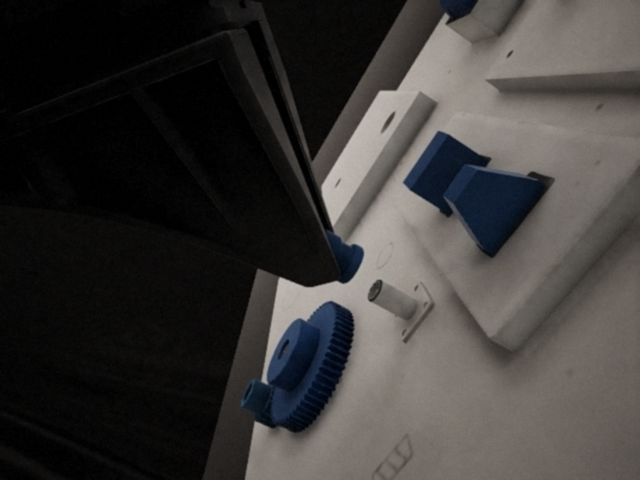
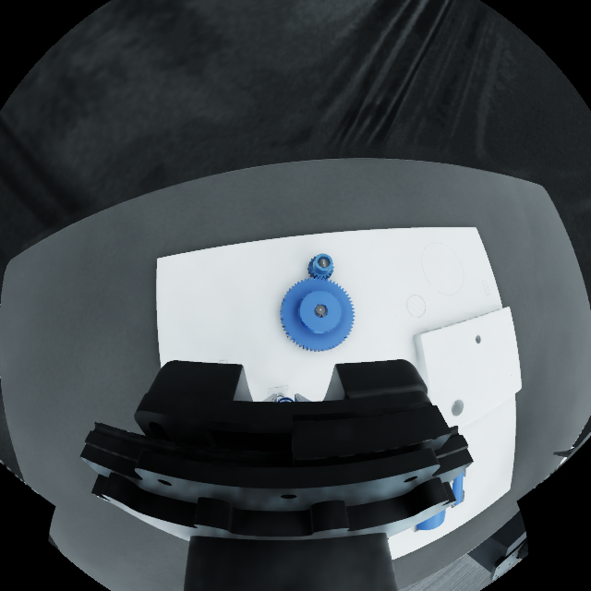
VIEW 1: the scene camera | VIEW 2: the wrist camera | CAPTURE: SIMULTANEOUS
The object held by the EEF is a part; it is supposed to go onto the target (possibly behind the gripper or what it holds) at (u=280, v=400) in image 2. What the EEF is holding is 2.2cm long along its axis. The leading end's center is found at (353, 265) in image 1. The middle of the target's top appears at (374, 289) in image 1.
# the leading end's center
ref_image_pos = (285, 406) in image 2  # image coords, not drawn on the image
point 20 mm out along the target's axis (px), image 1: (324, 262)
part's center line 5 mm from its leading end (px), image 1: (340, 259)
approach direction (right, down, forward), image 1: [0.86, 0.48, 0.19]
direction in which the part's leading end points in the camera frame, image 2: [-0.05, 0.25, 0.97]
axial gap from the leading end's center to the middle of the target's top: 10.1 mm
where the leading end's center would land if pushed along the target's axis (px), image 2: (285, 403)
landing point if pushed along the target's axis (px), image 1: (377, 279)
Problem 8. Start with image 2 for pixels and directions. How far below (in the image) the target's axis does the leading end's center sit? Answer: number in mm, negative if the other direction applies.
2.2
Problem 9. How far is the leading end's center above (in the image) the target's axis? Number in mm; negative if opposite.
-2.2
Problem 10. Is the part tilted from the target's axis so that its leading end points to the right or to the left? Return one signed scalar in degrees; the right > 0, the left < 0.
1
